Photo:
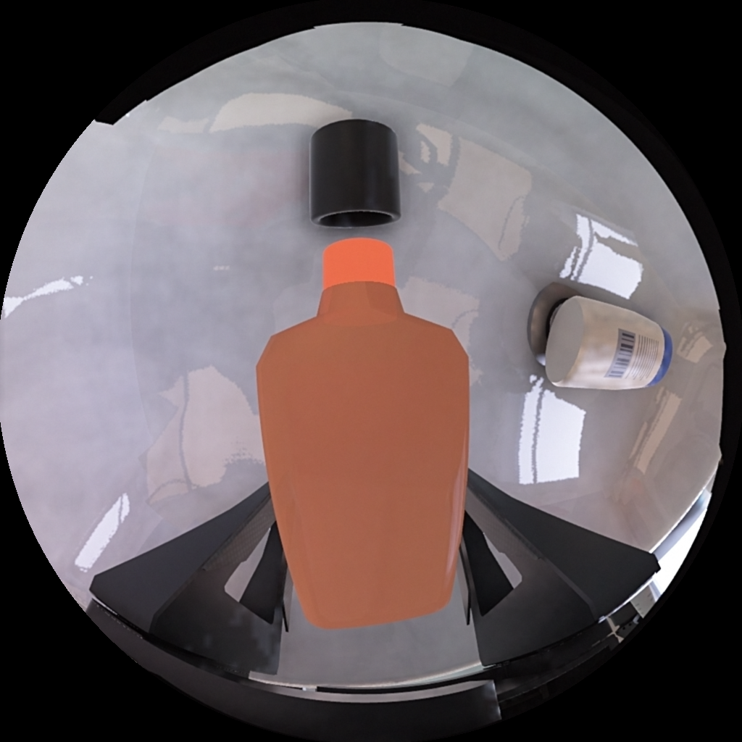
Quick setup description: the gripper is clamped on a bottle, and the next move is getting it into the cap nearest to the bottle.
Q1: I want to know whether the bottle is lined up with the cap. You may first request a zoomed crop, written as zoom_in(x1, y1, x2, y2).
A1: zoom_in(220, 170, 600, 550)
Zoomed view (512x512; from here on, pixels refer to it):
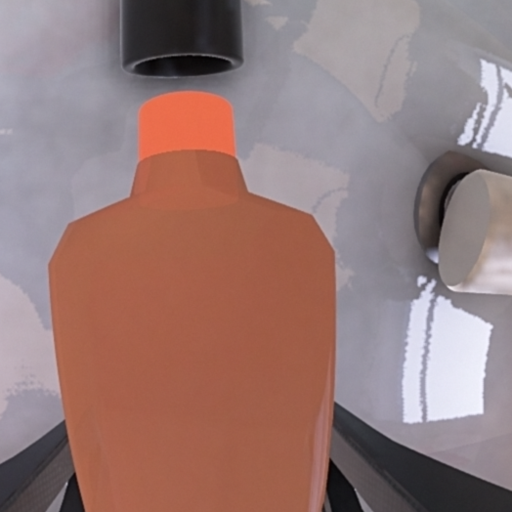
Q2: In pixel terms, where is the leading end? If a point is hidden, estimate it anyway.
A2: x=185, y=112
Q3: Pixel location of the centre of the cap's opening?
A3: x=182, y=67
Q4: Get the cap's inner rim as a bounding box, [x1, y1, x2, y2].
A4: [133, 55, 232, 76]
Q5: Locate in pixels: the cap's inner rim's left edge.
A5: x=133, y=70
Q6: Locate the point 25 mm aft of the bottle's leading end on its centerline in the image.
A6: x=189, y=210
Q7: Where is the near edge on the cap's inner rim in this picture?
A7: x=182, y=55
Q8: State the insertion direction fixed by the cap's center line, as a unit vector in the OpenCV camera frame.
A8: [-0.03, -0.93, -0.36]
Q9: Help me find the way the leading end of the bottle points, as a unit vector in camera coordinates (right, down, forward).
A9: [-0.05, -1.00, -0.02]
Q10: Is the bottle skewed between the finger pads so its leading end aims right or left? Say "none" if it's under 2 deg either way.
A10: none
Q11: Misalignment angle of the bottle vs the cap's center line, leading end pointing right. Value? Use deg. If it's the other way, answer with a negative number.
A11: 0
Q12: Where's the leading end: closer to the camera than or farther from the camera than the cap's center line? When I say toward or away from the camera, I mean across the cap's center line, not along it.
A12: Closer
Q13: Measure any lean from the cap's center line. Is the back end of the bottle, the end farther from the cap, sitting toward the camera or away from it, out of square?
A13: Toward the camera
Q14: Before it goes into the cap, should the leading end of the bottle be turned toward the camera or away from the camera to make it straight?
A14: toward
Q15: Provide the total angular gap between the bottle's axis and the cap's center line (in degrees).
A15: 20
